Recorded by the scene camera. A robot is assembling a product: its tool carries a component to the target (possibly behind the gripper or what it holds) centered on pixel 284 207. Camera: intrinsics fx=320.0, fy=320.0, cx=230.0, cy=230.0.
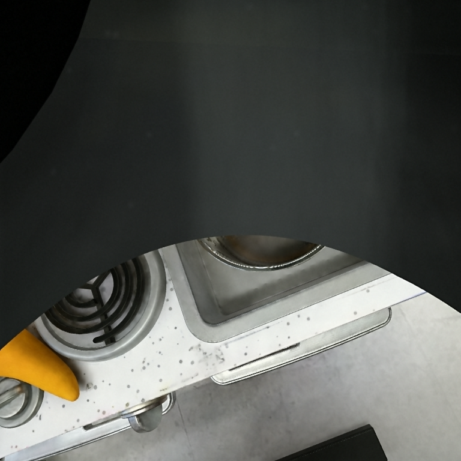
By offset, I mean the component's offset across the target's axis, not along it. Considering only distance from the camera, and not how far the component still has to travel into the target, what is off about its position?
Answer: It is too close to the camera

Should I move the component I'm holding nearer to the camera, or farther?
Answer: I should move it farther.

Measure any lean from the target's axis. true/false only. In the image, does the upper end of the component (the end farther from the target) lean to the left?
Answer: true

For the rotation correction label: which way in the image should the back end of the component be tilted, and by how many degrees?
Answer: Right, 9°

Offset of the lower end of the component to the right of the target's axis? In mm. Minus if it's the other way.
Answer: -9.6

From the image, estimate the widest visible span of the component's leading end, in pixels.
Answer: 113

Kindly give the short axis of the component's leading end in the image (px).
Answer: 105

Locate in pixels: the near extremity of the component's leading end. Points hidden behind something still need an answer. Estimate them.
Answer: (269, 264)

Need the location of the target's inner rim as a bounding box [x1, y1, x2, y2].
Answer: [153, 100, 435, 329]

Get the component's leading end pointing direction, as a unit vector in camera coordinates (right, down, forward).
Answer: [0.27, 0.21, 0.94]

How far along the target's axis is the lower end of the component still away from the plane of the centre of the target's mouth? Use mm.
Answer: Hard to tell from this far: probably 0 to 28 mm. A closer look would settle it.

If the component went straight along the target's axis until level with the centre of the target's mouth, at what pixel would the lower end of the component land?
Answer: (273, 213)
